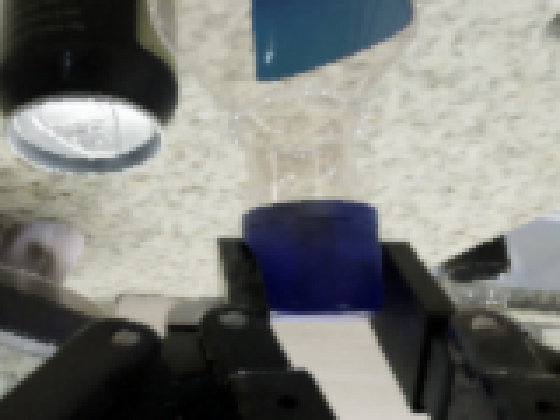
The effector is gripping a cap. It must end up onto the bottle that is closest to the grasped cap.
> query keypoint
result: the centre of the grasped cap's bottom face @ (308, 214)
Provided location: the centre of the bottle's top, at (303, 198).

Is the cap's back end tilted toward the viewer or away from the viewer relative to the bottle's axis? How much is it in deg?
10 degrees away
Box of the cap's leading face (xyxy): [240, 198, 377, 227]
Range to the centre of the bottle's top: 17.0 cm
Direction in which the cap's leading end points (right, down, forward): [-0.01, -0.98, 0.22]
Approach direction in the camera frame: [-0.01, -0.92, 0.39]
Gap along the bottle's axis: 4.3 mm
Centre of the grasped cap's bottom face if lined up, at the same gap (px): (305, 215)
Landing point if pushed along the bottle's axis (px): (306, 197)
